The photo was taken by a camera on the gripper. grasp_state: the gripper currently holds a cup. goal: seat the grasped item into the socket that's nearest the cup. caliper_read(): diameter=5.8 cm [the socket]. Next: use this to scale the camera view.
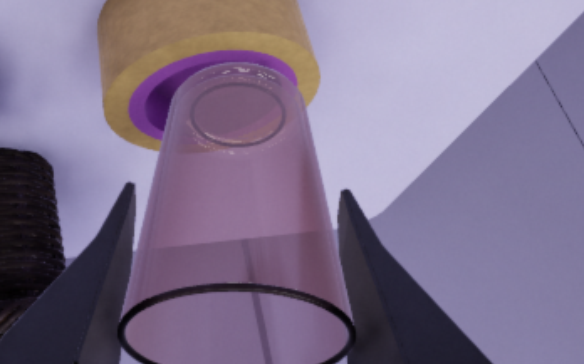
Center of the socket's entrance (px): (214, 102)
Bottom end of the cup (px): (238, 105)
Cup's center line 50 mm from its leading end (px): (237, 212)
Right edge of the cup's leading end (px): (301, 100)
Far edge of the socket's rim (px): (222, 134)
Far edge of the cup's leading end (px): (243, 145)
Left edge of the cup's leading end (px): (176, 110)
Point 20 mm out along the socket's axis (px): (222, 144)
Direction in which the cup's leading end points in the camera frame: [0.02, -0.71, 0.70]
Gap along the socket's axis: 7.3 mm
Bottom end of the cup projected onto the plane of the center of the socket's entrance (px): (234, 90)
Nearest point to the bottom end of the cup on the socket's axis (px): (217, 117)

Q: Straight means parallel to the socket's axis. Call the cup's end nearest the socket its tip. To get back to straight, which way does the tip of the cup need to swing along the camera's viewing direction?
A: Toward the camera

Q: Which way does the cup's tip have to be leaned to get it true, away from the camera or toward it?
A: Toward

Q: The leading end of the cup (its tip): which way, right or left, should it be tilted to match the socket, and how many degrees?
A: Left, 10°

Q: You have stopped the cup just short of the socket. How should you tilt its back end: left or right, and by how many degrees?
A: Right, 10°

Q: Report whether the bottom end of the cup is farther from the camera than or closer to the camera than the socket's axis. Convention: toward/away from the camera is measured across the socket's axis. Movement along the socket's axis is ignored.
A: Closer

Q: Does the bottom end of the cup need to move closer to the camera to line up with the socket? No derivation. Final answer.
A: No
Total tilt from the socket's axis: 16 degrees
